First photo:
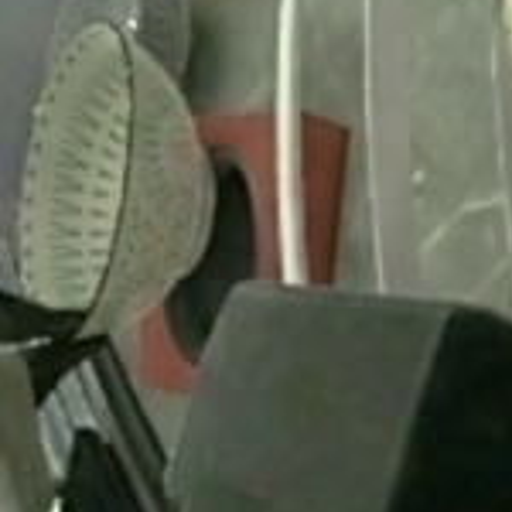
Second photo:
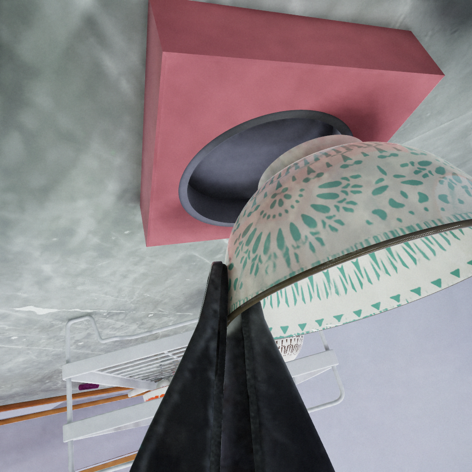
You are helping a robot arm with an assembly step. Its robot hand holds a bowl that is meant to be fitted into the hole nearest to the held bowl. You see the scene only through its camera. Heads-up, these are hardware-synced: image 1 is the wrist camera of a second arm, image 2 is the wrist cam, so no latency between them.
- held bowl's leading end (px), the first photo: (184, 209)
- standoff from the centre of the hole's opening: 7.0 mm
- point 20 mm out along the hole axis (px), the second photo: (279, 214)
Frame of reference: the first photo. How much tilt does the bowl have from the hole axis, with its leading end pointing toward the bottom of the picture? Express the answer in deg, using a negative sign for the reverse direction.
0
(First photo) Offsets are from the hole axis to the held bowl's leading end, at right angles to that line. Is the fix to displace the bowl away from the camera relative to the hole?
No
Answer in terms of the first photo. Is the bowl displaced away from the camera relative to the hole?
Yes
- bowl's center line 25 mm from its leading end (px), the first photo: (139, 197)
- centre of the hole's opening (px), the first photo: (206, 255)
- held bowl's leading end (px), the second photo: (311, 174)
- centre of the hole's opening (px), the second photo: (267, 180)
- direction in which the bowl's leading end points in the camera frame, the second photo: [-0.24, -0.87, 0.43]
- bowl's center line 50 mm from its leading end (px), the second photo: (352, 270)
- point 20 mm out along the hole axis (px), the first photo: (169, 246)
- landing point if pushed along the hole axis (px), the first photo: (197, 213)
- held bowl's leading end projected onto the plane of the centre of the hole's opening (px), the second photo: (306, 162)
